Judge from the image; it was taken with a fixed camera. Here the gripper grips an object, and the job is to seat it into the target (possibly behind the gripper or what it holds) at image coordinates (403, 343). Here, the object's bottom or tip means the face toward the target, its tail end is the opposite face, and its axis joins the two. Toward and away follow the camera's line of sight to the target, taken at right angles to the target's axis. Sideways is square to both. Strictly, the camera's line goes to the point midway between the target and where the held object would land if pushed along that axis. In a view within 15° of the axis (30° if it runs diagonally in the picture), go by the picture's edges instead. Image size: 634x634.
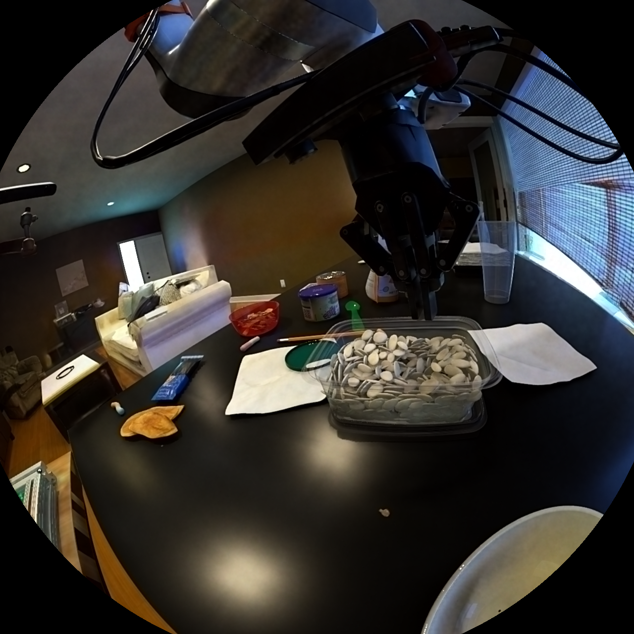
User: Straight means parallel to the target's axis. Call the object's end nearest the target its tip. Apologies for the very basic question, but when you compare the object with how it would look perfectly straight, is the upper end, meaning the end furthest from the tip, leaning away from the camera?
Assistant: No

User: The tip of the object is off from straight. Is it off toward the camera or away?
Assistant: away

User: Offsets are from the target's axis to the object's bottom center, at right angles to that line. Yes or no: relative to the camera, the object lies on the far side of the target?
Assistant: No

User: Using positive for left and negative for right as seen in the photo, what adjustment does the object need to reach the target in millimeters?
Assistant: +20.1 mm

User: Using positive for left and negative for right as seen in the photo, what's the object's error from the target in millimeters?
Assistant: -20.1 mm

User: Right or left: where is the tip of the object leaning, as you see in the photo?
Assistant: right

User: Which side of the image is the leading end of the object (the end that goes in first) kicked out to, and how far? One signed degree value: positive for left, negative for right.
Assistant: -14°

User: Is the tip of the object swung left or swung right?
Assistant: It's swung right.
